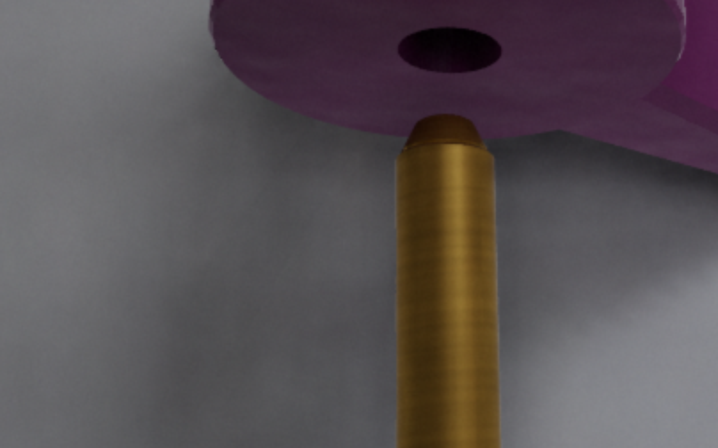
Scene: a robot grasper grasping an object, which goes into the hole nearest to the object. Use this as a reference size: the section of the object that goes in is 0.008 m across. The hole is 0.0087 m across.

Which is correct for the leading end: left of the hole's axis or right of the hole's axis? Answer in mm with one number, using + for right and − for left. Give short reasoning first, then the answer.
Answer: Leading end at (444, 122), hole at (449, 50)
Gap along the axis ≈ 6.4 mm
Pushed straight in, it lands at (445, 51)
Its miss has a component of 3.9 px left
Scale that way ≈ 12.02 px/mm
Offset = 3.9 / 12.02 = 0.3 mm
Answer: -0.3
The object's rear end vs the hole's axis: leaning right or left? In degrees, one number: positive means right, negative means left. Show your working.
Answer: Leading end at (444, 122)
20 mm back along its center line: (447, 365)
If it were straight, that would be at (439, 362)
The difference has a component of 7.9 px right
At about 13.06 px/mm, that's 7.9 / 13.06 = 0.6 mm
Its rear end leans asin(0.6 / 20) = 2° that way, so its leading end points left
Answer: +2
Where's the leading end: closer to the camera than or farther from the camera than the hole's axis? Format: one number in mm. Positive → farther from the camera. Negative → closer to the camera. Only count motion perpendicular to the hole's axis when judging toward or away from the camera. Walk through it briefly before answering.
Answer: Leading end at (444, 122), hole at (449, 50)
Gap along the axis ≈ 6.4 mm
Pushed straight in, it lands at (445, 51)
Its miss has a component of 0.9 px farther from the camera
Scale that way ≈ 5.27 px/mm
Offset = 0.9 / 5.27 = 0.2 mm
Answer: +0.2
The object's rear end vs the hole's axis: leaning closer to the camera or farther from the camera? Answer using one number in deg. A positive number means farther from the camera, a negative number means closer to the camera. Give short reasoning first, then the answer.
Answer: Leading end at (444, 122)
20 mm back along its center line: (447, 365)
If it were straight, that would be at (439, 362)
The difference has a component of 3.0 px farther from the camera
At about 3.16 px/mm, that's 3.0 / 3.16 = 0.9 mm
Its rear end leans asin(0.9 / 20) = 3° that way, so its leading end points closer to the camera
Answer: +3
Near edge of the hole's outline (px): (450, 27)
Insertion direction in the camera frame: [-0.01, -0.92, 0.39]
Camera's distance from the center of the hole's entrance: 12.2 cm
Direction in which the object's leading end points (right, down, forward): [-0.04, -0.94, 0.34]
